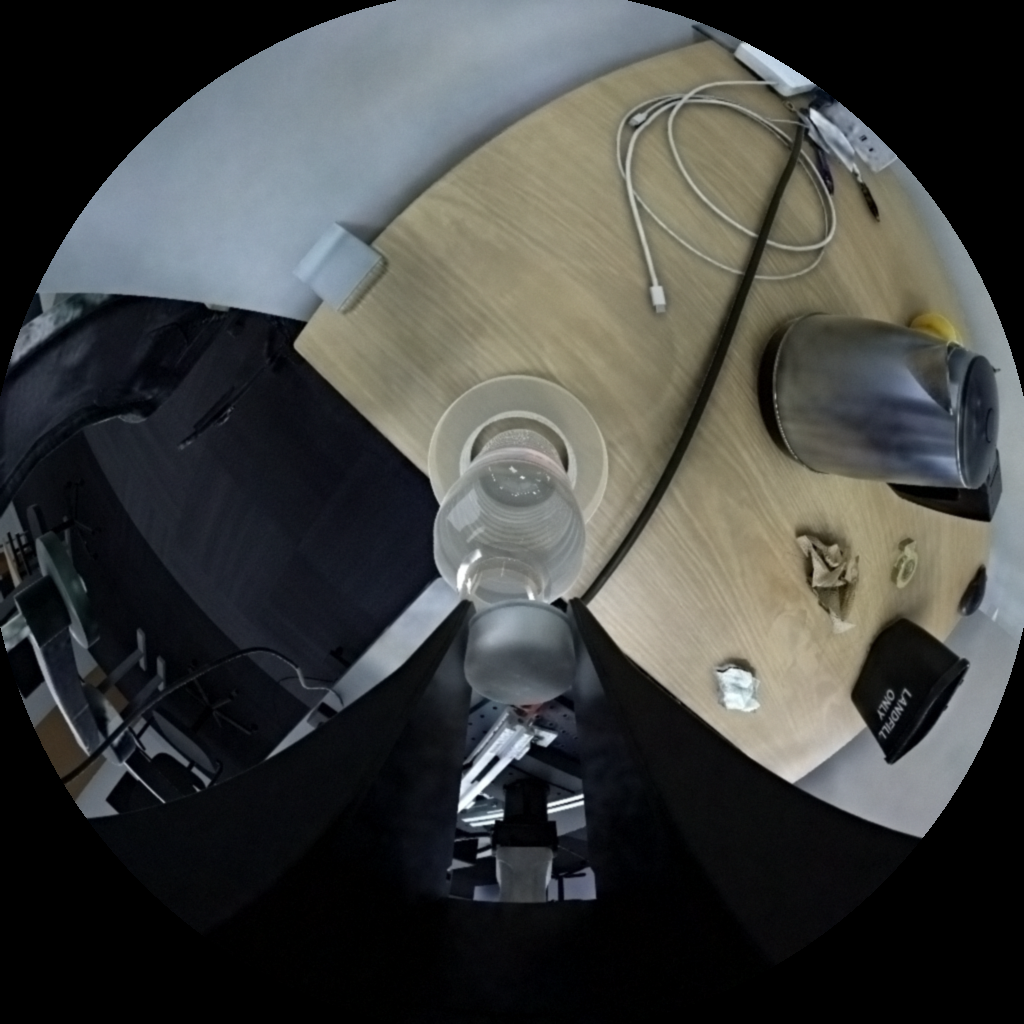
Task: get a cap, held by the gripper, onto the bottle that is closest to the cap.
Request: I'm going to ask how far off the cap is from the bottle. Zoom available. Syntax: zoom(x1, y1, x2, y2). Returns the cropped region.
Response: zoom(400, 540, 580, 720)
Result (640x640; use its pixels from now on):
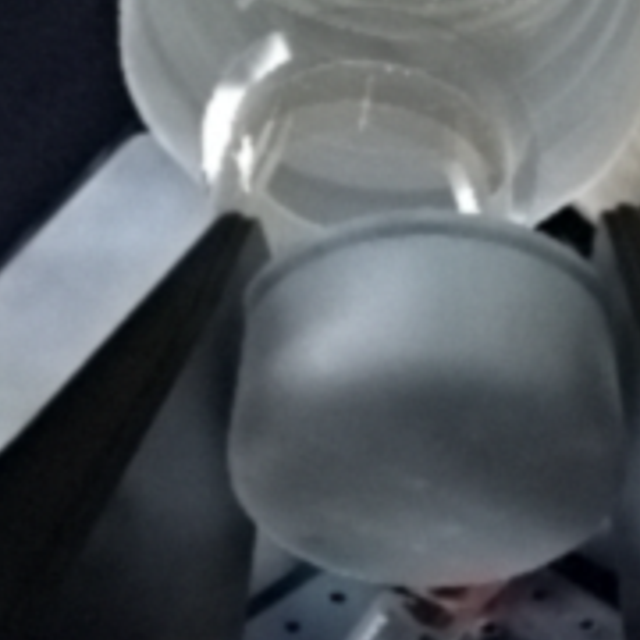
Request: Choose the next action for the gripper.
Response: Swing the cap's back end 7.6° nearer to the camera, pivoting on its leading end. Move the cap 0.62 cm to the left. Then push it straight on.
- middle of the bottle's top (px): [359, 237]
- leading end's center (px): [429, 355]
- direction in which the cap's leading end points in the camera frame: [0.03, -0.45, 0.89]
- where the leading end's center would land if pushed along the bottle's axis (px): [435, 241]
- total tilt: 7.8°
